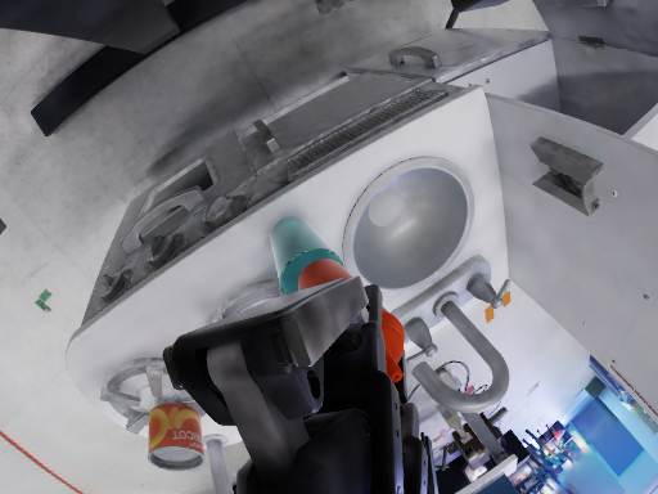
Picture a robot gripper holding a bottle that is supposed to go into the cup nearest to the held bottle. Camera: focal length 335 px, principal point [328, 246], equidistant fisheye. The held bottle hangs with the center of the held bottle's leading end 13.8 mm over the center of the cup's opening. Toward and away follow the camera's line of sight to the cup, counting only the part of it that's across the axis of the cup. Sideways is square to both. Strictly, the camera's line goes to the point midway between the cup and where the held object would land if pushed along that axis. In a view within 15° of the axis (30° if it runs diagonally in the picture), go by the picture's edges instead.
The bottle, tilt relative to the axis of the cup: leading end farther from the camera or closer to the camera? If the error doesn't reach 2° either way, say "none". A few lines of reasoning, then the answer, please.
If it were straight, the bottle would be seen about 41° from end-on
It's seen about 26° from end-on
Its rear end leans 41 - 26 = 15° closer to the camera, so its leading end points farther from the camera
Final answer: Farther
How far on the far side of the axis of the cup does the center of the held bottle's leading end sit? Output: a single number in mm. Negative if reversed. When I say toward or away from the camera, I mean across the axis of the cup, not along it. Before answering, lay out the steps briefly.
Leading end at [322, 282], cup at [312, 277]
Gap along the axis ≈ 13.8 mm
Pushed straight in, it lands at [316, 271]
Its miss has a component of 3.7 px closer to the camera
Scale that way ≈ 1.08 px/mm
Offset = 3.7 / 1.08 = 3.4 mm
Final answer: -3.4
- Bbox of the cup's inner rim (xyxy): [281, 249, 342, 302]
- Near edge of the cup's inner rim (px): [300, 254]
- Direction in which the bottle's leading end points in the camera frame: [-0.28, -0.25, 0.93]
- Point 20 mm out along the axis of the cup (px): [321, 294]
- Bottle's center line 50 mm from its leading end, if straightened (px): [350, 332]
